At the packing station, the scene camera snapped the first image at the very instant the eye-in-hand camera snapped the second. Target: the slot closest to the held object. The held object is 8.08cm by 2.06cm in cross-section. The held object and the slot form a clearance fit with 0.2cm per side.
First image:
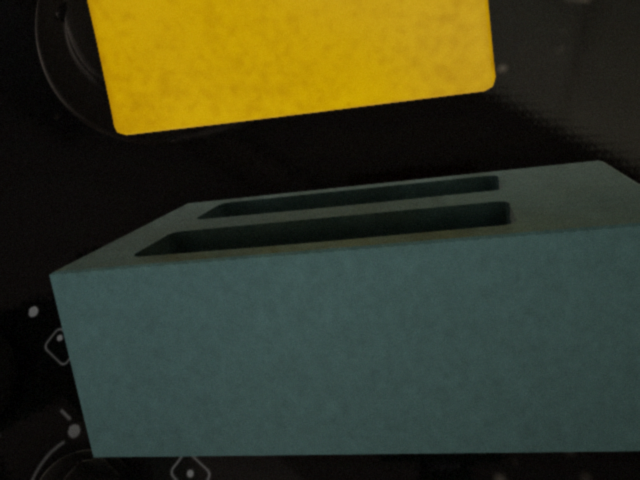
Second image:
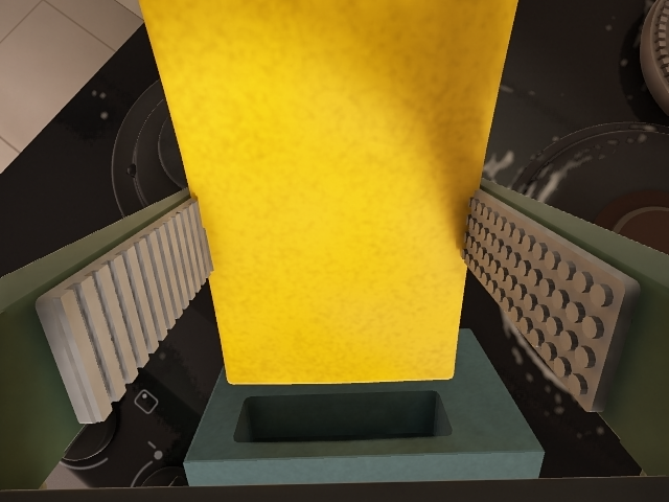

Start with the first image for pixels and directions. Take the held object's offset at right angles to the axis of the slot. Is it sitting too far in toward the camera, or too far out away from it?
Too far in toward the camera

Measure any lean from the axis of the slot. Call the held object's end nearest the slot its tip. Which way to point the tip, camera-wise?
Toward the camera.

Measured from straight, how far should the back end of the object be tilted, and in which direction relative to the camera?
6°, away from the camera

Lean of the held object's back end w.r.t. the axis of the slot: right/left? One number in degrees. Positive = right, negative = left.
-1

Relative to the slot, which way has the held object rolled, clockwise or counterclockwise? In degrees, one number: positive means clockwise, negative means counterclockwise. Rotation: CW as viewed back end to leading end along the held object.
0

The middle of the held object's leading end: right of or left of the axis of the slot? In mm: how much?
Left, 1 mm
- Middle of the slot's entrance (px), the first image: (320, 229)
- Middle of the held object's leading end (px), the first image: (301, 108)
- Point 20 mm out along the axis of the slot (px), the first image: (308, 141)
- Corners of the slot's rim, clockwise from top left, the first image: (127, 258), (172, 232), (508, 200), (518, 224)
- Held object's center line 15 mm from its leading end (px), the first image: (290, 37)
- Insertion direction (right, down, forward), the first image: [0.14, 0.96, 0.23]
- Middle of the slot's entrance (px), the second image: (341, 415)
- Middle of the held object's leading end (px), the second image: (339, 364)
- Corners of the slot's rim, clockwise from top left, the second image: (245, 396), (437, 390), (455, 437), (230, 444)
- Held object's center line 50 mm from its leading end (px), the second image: (336, 246)
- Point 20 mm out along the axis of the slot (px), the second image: (340, 376)
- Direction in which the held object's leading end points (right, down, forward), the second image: [0.03, 0.88, 0.47]
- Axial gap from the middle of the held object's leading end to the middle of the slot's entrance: 27 mm
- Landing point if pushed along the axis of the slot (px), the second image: (341, 419)
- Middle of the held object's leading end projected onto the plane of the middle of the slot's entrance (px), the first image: (318, 231)

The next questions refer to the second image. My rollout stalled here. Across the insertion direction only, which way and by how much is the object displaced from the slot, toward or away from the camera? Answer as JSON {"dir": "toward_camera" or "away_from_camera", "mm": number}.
{"dir": "toward_camera", "mm": 2}

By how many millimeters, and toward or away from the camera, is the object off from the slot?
2 mm toward the camera.
